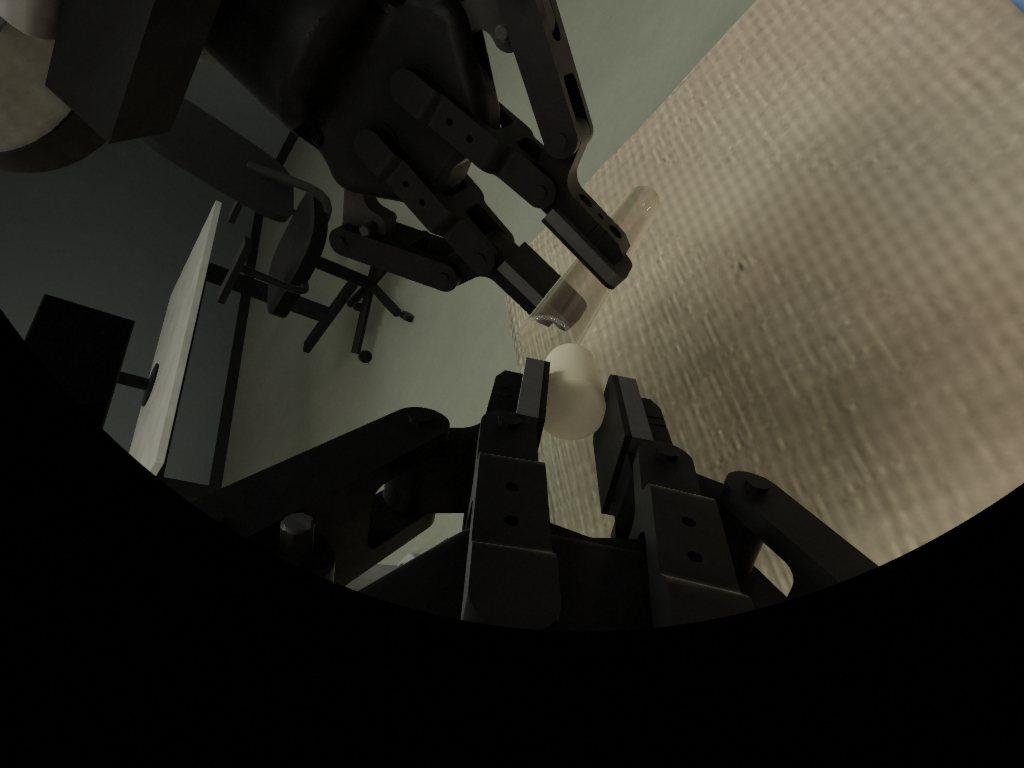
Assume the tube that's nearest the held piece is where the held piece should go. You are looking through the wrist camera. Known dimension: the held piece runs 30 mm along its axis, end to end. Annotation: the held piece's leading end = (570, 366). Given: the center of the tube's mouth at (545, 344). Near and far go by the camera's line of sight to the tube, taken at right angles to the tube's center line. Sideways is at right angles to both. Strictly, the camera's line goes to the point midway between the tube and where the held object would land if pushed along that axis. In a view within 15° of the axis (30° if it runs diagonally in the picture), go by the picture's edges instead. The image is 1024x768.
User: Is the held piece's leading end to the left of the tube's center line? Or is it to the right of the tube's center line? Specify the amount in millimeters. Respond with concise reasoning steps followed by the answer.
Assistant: Leading end at (570, 366), tube at (545, 344)
Gap along the axis ≈ 5.7 mm
Pushed straight in, it lands at (574, 358)
Its miss has a component of 32.0 px right
Scale that way ≈ 3.09 px/mm
Offset = 32.0 / 3.09 = 10.4 mm
Answer: right, 10.4 mm
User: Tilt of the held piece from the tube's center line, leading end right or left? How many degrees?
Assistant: left, 12 deg
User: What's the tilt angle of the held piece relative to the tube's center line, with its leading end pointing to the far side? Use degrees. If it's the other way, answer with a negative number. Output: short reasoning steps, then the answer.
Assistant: Leading end at (570, 366)
30 mm back along its center line: (570, 412)
If it were straight, that would be at (542, 414)
The difference has a component of 15.4 px to the near side
At about 2.96 px/mm, that's 15.4 / 2.96 = 5.2 mm
Its rear end leans asin(5.2 / 30) = 10° that way, so its leading end points to the far side
Answer: 10
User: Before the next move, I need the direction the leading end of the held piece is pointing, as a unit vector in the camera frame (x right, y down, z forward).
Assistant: [0.08, -0.44, 0.89]
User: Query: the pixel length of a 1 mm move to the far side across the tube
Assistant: 2.7
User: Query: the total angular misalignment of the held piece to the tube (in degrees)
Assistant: 16 deg
